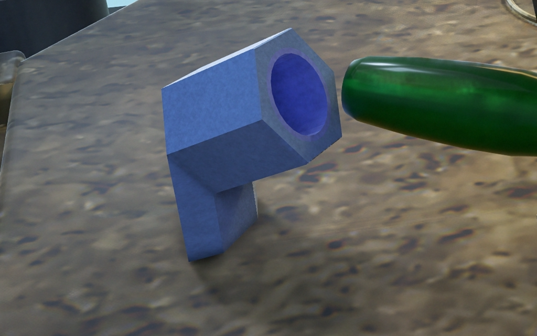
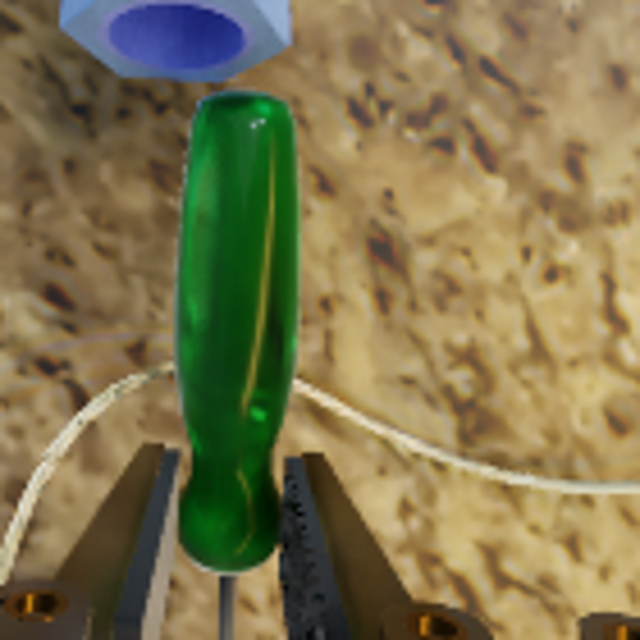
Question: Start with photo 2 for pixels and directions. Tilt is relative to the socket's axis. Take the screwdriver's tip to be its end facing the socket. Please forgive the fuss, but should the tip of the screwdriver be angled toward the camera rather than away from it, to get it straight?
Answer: No
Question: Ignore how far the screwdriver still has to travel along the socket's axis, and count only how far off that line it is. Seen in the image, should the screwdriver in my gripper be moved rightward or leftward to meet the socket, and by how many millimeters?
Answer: Leftward, 12.3 mm
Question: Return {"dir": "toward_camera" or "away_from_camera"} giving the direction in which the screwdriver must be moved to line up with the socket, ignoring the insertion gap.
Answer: {"dir": "toward_camera"}
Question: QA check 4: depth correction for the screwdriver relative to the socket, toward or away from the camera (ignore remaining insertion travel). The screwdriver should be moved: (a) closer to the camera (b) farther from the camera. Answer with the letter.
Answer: a
